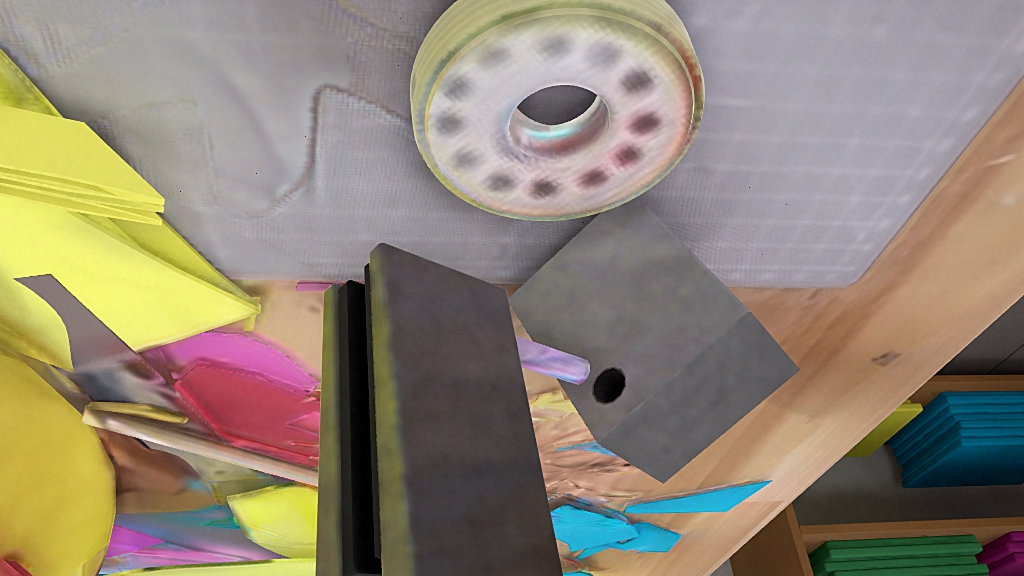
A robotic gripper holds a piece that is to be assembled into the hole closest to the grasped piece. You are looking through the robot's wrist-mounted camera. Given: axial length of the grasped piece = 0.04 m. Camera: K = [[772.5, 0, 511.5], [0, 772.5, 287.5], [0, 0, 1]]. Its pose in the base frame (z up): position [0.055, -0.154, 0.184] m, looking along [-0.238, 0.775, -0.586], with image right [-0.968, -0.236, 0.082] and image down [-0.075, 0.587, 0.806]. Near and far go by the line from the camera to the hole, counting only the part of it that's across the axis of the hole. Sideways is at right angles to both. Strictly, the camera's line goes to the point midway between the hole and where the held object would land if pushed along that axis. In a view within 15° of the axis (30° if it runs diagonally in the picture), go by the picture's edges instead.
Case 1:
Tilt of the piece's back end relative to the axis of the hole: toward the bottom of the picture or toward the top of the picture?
down
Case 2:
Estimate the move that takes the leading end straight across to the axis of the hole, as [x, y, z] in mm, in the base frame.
[-2.0, -2.3, 1.9]
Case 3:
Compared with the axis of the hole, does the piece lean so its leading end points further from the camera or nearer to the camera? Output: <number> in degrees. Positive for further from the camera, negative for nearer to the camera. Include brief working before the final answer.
Leading end at [580, 371]
10 mm back along its center line: [549, 361]
If it were straight, that would be at [557, 354]
The difference has a component of 3.0 px further from the camera
At about 3.55 px/mm, that's 3.0 / 3.55 = 0.8 mm
Its back end leans asin(0.8 / 10) = 5° that way, so its leading end points nearer to the camera
Final answer: -5
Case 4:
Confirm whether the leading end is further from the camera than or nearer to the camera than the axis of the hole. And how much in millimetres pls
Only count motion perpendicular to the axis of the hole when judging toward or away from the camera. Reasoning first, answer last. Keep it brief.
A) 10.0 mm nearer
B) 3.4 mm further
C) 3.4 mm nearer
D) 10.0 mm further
Leading end at [580, 371], hole at [609, 385]
Gap along the axis ≈ 6.8 mm
Pushed straight in, it lands at [596, 382]
Its miss has a component of 12.1 px further from the camera
Scale that way ≈ 3.58 px/mm
Offset = 12.1 / 3.58 = 3.4 mm
Final answer: B
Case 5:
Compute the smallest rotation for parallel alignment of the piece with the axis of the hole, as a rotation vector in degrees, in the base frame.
[3, 3, -13]
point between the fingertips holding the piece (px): [417, 293]
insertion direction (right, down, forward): [0.57, 0.44, 0.69]
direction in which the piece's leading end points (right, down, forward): [0.73, 0.29, 0.62]
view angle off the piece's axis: 45°
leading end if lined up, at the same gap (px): [593, 374]
